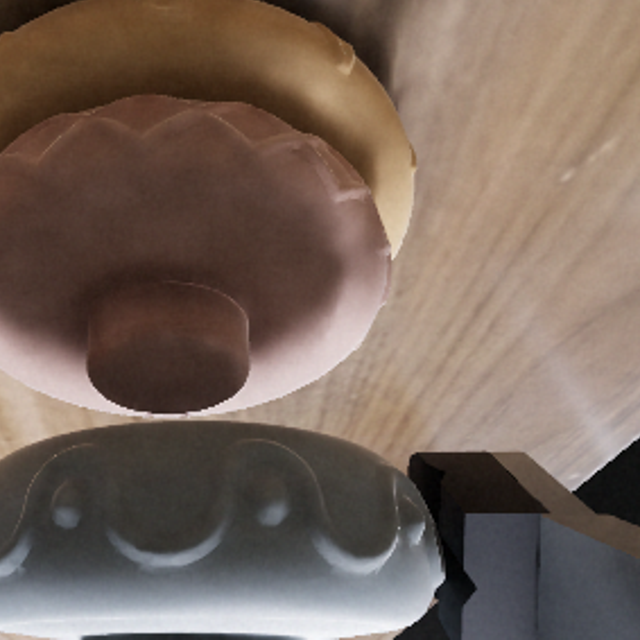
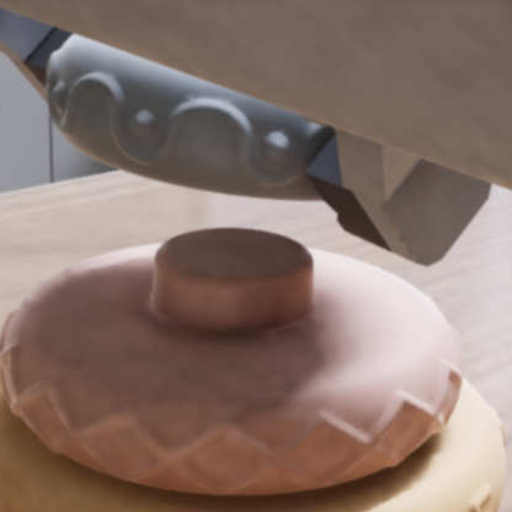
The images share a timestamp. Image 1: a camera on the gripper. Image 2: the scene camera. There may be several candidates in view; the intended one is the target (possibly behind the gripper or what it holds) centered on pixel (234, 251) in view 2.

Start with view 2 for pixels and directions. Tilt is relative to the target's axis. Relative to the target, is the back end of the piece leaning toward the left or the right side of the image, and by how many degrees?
Toward the right side, 6.0 degrees
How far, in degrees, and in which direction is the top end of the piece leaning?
6.0° to the right
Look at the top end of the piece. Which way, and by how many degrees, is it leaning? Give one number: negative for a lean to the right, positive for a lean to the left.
-6.0°
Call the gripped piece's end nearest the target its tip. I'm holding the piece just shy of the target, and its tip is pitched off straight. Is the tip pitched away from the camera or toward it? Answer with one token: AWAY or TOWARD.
TOWARD
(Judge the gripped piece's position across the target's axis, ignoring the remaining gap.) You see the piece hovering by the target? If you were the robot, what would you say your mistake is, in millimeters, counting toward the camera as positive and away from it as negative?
-3.7 mm
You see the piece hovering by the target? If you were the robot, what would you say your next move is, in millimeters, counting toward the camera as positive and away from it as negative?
+3.7 mm
